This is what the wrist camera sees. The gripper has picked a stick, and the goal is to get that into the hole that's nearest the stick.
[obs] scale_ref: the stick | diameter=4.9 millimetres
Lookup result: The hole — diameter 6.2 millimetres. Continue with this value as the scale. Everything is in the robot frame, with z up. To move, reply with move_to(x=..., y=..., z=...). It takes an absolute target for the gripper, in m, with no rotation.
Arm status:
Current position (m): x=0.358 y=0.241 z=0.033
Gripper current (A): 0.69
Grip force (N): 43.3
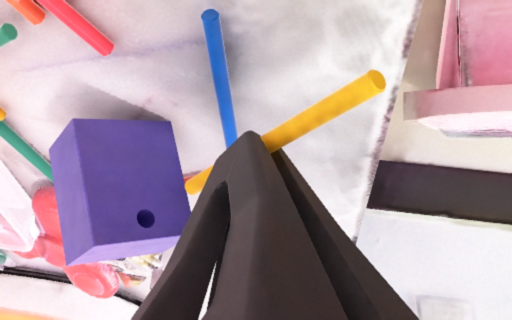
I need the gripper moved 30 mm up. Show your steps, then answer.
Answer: Now at x=0.358 y=0.241 z=0.033
Move by x=0.000 y=0.000 z=0.030
x: 0.358 + 0.000 = 0.358
y: 0.241 + 0.000 = 0.241
z: 0.033 + 0.030 = 0.063
Answer: move_to(x=0.358, y=0.241, z=0.063)
